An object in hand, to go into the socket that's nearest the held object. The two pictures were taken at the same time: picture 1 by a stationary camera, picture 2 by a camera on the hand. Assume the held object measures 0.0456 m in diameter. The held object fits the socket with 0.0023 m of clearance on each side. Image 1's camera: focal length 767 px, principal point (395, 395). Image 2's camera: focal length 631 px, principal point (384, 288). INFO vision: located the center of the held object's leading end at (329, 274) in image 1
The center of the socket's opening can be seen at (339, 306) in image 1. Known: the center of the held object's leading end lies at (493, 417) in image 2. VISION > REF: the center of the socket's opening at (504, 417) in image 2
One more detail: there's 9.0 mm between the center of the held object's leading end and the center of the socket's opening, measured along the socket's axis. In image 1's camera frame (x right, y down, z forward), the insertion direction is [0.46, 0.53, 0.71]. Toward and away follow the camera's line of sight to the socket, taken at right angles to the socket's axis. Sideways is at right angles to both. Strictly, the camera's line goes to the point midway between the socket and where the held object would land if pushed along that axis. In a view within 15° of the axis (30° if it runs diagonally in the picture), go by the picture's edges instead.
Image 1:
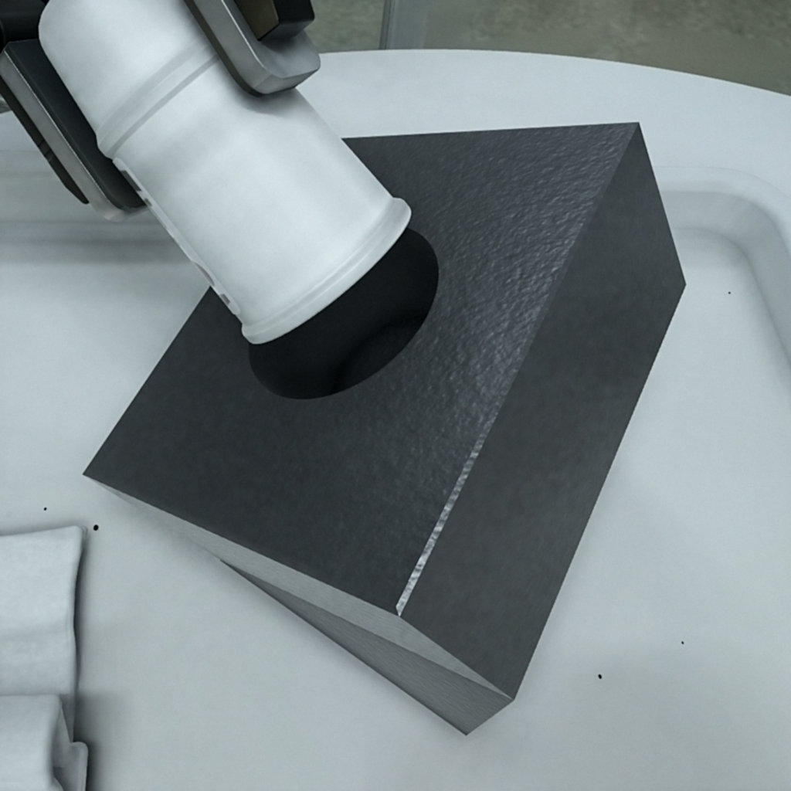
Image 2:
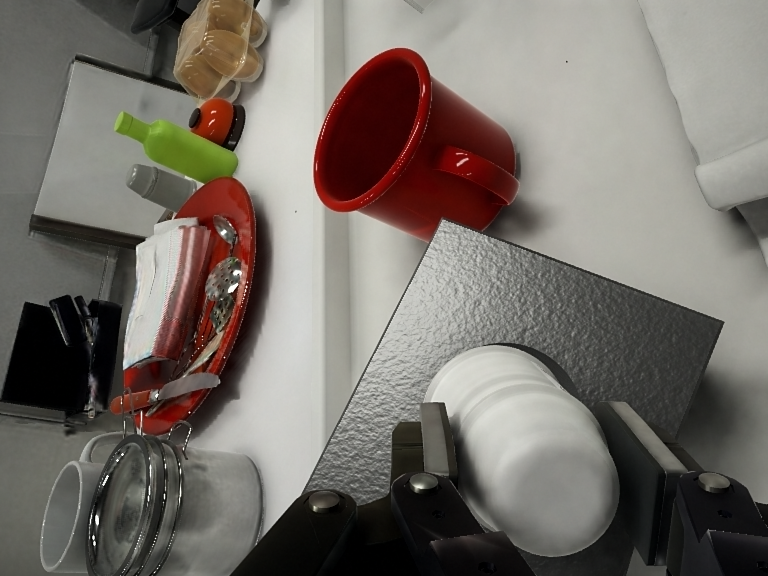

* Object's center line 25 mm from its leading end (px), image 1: (253, 182)
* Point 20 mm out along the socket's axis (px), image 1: (290, 248)
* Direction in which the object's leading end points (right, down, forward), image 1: [0.60, 0.71, 0.37]
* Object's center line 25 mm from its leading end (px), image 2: (509, 437)
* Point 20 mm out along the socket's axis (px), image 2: (499, 409)
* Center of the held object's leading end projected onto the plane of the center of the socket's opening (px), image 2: (496, 420)
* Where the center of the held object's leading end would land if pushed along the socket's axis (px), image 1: (349, 300)

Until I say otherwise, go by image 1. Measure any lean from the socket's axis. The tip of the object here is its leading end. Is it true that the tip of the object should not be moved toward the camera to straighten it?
Yes

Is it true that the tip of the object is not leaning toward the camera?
No
